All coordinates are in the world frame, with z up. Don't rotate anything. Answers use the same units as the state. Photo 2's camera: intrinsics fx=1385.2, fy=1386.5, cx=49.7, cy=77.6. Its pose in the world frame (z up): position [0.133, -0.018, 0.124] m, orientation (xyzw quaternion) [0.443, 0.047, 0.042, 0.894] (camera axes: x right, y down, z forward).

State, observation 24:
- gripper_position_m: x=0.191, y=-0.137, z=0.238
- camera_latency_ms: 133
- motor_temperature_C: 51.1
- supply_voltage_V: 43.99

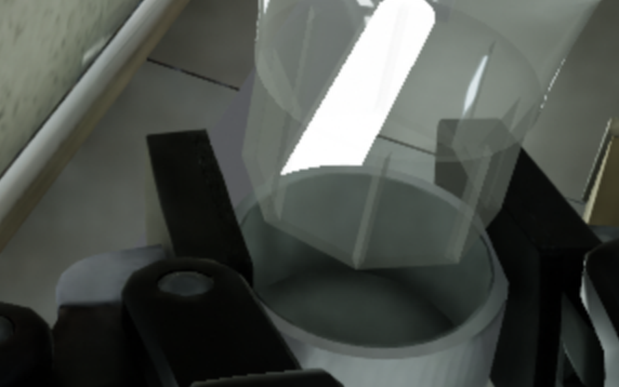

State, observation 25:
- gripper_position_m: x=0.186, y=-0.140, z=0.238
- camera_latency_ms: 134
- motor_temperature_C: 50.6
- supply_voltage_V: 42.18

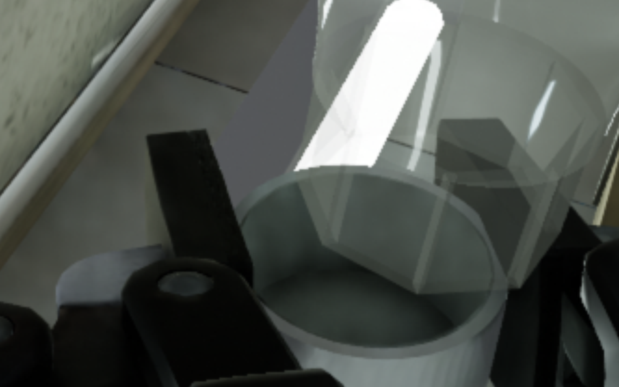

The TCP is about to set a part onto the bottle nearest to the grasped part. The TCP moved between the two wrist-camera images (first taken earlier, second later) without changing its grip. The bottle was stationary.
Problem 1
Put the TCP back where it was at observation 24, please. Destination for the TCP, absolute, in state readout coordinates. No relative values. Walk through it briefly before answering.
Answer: Now at x=0.186, y=-0.140, z=0.238
Move by x=0.005, y=0.003, z=0.000
x: 0.186 + 0.005 = 0.191
y: -0.140 + 0.003 = -0.137
z: 0.238 + 0.000 = 0.238
Answer: x=0.191, y=-0.137, z=0.238
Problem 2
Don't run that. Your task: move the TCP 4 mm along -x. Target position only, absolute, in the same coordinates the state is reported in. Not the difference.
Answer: x=0.182, y=-0.140, z=0.238
